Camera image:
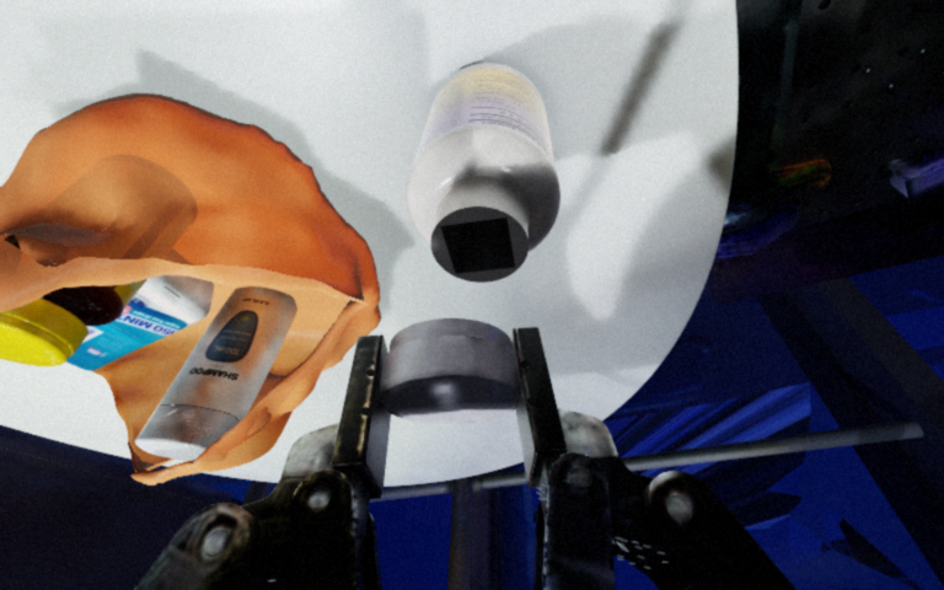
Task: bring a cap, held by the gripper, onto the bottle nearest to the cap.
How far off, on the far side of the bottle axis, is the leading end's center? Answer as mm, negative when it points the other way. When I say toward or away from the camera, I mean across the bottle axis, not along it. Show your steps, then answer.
Leading end at (451, 349), bottle at (479, 248)
Gap along the axis ≈ 30.8 mm
Pushed straight on, it lands at (459, 277)
Its miss has a component of 30.8 px to the far side
Scale that way ≈ 2.17 px/mm
Offset = 30.8 / 2.17 = 14.2 mm
Answer: 14.2
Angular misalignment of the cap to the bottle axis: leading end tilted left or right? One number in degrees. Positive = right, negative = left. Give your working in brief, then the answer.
Leading end at (451, 349)
10 mm back along its center line: (451, 381)
If it were straight, that would be at (448, 379)
The difference has a component of 3.4 px right
At about 3.54 px/mm, that's 3.4 / 3.54 = 1.0 mm
Its tail end leans asin(1.0 / 10) = 6° that way, so its leading end points left
Answer: -6
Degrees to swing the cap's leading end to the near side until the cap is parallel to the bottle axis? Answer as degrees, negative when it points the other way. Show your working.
If it were straight, the cap would be seen about 56° from end-on
It's seen about 64° from end-on
Its tail end leans 64 - 56 = 8° to the far side, so its leading end points to the near side
Answer: -8
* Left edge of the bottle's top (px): (430, 243)
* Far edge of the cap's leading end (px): (449, 373)
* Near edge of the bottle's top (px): (484, 206)
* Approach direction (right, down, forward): [0.06, -0.73, 0.68]
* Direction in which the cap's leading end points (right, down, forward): [-0.03, -0.82, 0.57]
